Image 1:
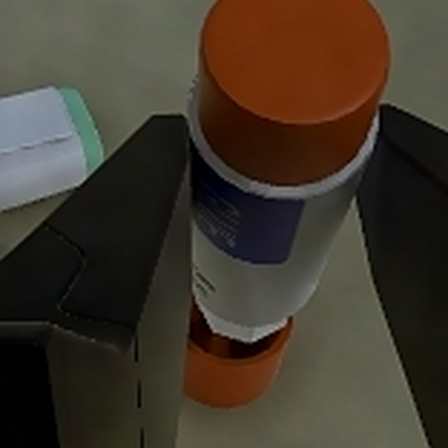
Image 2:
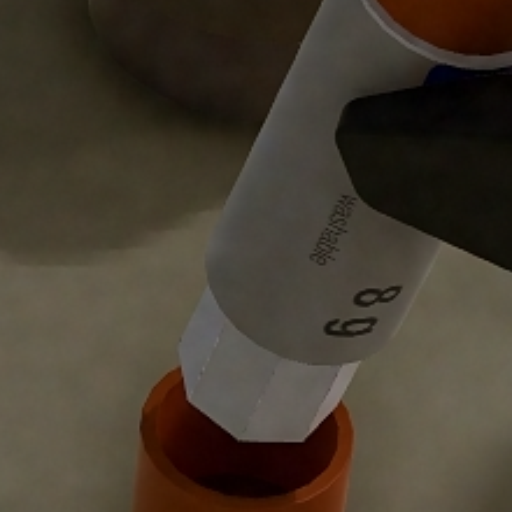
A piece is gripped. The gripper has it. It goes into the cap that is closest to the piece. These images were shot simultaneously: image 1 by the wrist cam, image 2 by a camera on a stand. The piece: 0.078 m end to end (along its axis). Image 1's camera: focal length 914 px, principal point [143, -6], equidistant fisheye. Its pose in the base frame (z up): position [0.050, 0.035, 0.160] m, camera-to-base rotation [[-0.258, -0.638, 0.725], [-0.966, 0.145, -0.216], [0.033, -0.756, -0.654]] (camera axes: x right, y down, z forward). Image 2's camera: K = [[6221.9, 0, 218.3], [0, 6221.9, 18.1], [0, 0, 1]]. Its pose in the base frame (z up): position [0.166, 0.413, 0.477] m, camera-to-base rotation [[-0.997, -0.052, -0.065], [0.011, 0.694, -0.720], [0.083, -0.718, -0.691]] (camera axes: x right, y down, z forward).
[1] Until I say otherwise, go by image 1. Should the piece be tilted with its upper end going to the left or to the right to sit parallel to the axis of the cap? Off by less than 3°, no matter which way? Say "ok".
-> ok
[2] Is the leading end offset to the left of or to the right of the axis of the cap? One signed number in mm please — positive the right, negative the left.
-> +1.5
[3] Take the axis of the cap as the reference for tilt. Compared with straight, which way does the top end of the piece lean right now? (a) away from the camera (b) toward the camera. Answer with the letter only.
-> b
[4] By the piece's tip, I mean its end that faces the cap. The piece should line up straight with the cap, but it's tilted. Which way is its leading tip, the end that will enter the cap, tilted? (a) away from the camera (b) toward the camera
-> a
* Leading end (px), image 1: [245, 295]
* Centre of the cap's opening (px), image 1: [232, 313]
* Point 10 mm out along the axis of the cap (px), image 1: [239, 284]
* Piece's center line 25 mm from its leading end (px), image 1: [257, 243]
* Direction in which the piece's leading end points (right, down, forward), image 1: [0.04, 0.59, 0.80]
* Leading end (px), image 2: [257, 375]
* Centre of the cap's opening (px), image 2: [247, 429]
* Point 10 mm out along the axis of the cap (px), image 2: [256, 361]
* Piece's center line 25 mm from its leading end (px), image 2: [331, 229]
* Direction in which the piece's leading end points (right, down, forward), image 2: [-0.28, 0.60, 0.75]
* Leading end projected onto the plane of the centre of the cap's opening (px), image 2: [252, 419]
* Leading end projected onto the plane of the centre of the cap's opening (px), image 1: [241, 313]
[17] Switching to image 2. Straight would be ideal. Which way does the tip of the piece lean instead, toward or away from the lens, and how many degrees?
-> Away from the lens, 6°
